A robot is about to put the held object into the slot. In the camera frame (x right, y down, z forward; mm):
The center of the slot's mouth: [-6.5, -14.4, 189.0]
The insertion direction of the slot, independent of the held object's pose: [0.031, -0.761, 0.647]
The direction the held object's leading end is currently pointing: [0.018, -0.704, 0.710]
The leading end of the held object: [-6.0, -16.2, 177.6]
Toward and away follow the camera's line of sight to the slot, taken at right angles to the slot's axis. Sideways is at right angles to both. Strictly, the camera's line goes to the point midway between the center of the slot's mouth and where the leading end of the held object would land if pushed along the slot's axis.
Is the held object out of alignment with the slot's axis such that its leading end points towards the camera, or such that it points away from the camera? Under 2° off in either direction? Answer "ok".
away

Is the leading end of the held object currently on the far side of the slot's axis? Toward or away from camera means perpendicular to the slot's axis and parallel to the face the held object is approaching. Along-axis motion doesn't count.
no

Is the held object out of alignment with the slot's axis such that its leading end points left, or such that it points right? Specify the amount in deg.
0°
